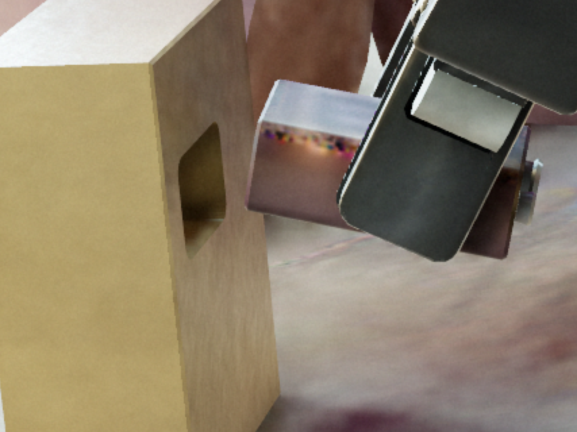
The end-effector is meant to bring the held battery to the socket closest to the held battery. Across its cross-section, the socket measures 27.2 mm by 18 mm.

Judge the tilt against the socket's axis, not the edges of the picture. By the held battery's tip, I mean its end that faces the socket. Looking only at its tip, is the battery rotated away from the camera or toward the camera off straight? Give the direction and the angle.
Toward the camera, 10°
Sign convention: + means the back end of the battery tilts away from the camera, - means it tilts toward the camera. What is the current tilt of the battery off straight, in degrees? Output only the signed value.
+10
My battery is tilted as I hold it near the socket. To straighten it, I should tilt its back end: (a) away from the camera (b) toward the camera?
b
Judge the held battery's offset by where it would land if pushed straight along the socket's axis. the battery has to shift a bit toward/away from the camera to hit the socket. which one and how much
toward, 4.5 mm
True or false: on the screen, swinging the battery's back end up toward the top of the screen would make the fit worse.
False
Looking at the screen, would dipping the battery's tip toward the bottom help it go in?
Yes
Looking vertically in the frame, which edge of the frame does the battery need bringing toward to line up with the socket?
The bottom edge
